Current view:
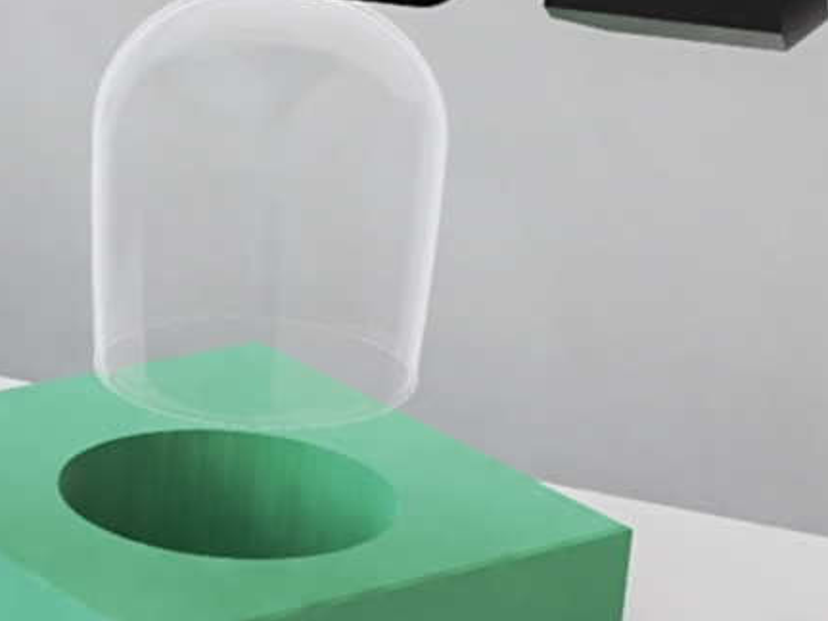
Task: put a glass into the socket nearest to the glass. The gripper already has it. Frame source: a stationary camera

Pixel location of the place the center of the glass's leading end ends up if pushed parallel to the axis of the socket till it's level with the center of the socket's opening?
(244, 503)

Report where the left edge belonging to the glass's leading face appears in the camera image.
(93, 361)

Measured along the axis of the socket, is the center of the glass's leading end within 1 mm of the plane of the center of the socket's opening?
no

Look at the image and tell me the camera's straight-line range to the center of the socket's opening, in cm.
68.0 cm

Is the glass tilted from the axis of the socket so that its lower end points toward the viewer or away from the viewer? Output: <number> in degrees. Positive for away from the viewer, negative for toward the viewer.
0

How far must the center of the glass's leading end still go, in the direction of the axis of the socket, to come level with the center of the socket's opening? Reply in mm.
23.7 mm

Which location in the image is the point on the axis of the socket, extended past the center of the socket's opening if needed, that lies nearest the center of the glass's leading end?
(240, 362)

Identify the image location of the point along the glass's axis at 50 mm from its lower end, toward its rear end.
(275, 87)

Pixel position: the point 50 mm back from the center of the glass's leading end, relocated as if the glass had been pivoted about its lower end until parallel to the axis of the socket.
(280, 87)

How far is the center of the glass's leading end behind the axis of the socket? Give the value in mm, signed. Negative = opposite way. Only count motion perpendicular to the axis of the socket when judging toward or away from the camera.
-4.5

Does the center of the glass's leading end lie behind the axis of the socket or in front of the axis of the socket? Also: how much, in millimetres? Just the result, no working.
in front, 4.5 mm

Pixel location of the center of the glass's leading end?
(255, 372)

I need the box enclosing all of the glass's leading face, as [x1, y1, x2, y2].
[94, 317, 417, 431]

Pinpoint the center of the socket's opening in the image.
(229, 491)

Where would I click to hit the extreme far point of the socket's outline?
(235, 430)

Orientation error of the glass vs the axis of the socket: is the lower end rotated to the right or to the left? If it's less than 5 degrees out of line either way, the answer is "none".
none

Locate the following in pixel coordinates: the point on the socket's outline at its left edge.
(57, 478)

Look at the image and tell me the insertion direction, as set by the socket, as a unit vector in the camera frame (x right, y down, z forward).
[-0.10, 0.94, 0.31]
